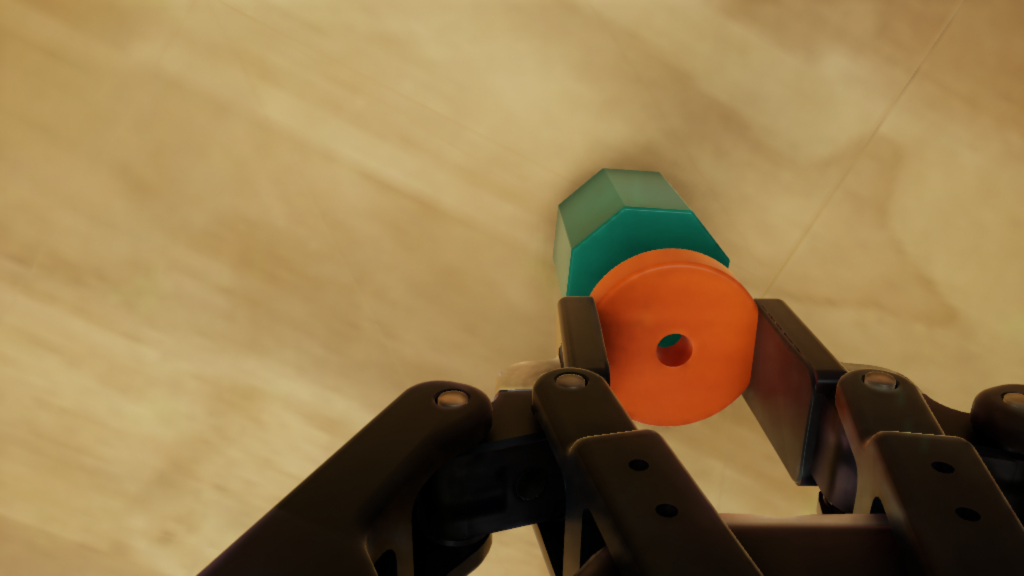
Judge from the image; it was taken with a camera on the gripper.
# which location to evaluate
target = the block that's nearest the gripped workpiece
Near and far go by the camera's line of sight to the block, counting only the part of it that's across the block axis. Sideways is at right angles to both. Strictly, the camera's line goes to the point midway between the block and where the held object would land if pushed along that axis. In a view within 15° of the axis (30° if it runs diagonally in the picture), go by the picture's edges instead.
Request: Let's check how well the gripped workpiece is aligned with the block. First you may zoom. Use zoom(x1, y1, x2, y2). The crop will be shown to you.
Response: zoom(490, 130, 790, 430)
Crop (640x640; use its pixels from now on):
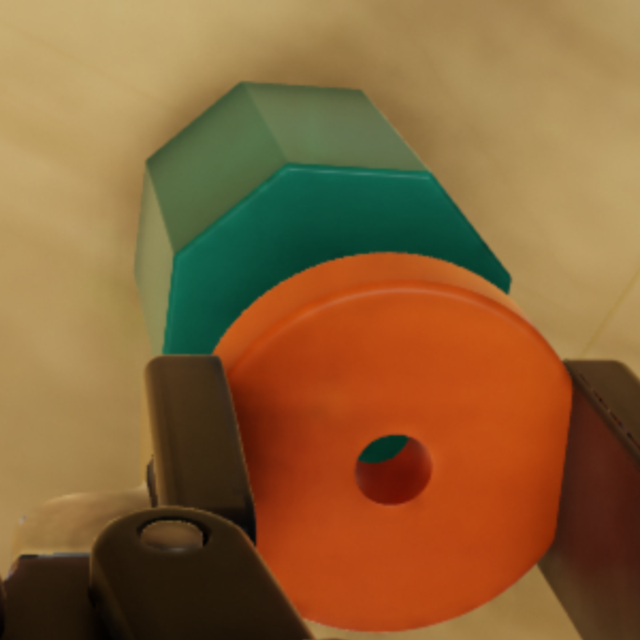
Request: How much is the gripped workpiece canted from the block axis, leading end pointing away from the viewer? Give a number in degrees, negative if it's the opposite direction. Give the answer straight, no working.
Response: 2
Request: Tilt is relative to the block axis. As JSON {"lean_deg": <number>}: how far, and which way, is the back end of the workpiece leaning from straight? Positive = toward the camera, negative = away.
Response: {"lean_deg": 2}
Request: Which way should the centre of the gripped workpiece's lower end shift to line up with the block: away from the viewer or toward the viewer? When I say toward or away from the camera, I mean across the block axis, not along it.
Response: Toward
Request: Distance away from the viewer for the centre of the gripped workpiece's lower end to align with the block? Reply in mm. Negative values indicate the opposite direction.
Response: -3
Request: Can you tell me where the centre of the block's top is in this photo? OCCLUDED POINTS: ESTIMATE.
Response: [333, 333]
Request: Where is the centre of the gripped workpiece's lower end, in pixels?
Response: [373, 425]
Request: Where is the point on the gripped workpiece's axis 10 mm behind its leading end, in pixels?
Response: [392, 467]
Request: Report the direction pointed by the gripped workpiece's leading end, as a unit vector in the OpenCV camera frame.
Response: [-0.01, -0.35, 0.94]
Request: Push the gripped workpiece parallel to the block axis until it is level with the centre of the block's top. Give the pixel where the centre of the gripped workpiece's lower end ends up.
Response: [339, 357]
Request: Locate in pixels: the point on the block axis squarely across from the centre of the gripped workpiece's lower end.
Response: [366, 398]
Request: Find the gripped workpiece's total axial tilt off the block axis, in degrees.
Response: 2 degrees
